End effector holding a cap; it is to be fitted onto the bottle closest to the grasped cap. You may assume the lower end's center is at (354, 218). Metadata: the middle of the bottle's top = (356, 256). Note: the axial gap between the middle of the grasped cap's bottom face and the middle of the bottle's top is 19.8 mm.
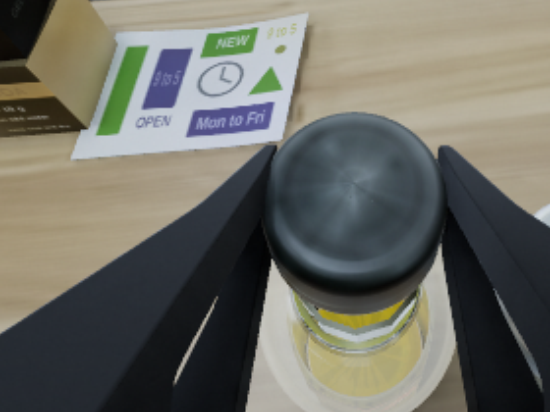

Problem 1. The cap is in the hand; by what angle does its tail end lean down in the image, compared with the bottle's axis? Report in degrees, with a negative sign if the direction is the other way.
-5.3
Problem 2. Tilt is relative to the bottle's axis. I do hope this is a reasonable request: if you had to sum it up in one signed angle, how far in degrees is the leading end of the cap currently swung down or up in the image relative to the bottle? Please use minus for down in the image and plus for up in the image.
-5.3°
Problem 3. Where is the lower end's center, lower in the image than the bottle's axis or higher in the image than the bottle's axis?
higher
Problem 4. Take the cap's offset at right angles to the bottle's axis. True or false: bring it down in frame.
True
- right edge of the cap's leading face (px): (440, 218)
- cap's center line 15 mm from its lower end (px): (353, 189)
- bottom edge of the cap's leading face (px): (353, 316)
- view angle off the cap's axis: 23.2°
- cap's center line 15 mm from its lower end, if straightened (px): (352, 195)
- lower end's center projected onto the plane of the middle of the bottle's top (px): (356, 242)
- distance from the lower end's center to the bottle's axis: 3.8 mm
